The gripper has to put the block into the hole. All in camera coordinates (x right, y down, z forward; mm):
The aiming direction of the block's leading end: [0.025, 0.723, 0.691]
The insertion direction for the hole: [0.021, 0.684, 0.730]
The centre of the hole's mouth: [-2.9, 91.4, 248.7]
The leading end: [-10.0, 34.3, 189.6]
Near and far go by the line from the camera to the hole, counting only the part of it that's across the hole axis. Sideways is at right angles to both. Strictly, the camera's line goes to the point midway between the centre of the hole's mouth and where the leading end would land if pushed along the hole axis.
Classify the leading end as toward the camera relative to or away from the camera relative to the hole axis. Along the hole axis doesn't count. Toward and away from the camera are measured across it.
Away
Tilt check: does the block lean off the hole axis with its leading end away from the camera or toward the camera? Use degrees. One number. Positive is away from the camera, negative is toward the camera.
-3
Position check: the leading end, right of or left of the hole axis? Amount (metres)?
0.005 m left
